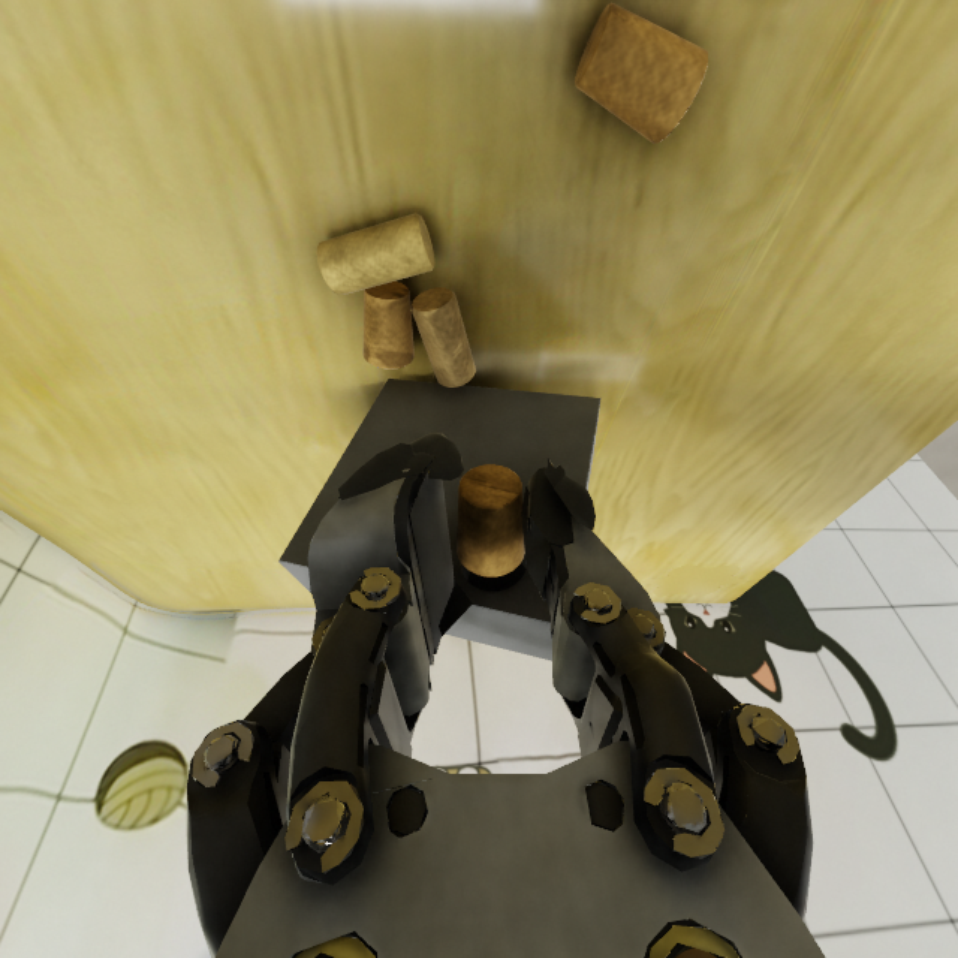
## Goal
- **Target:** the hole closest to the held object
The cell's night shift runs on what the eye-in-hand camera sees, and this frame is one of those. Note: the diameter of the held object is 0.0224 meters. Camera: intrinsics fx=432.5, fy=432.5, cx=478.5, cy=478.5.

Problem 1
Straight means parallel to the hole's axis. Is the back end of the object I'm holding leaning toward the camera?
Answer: No.
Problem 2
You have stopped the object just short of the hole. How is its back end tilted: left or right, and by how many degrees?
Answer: Right, 6°
